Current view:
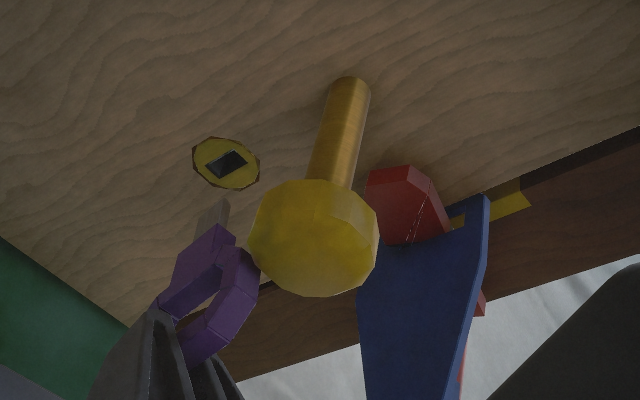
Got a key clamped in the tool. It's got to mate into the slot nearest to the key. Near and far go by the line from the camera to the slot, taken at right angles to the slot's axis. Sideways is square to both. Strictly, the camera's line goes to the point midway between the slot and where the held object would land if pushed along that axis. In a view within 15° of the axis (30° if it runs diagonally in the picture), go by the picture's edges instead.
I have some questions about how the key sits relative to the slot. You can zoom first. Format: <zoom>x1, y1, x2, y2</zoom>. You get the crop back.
<zoom>20, 20, 310, 310</zoom>
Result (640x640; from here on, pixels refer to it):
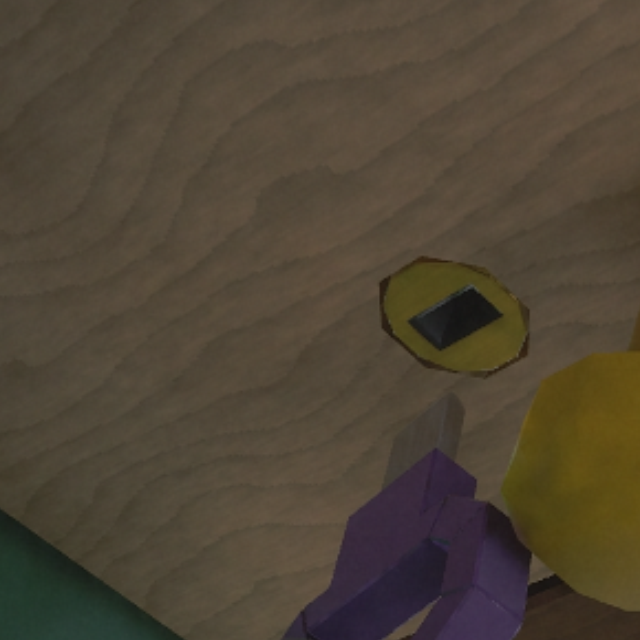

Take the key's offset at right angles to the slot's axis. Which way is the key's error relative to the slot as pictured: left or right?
Right

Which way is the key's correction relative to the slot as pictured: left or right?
Left

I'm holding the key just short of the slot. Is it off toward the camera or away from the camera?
It's off toward the camera.

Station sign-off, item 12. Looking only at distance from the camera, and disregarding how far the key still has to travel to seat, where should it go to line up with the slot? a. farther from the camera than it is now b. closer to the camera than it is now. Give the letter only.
a

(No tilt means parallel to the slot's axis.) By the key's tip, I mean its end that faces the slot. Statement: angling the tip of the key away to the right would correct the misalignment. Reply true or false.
true

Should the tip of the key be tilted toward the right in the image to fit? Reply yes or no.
yes

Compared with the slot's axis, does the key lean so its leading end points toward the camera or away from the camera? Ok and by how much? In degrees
13° away

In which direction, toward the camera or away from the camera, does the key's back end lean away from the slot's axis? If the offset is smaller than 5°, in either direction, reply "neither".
Toward

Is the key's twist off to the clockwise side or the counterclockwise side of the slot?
counterclockwise
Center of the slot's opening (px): (454, 318)
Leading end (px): (432, 411)
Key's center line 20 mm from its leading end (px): (406, 528)
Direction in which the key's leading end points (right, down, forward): [0.02, -0.59, 0.81]
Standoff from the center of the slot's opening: 21.2 mm
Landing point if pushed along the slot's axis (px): (483, 287)
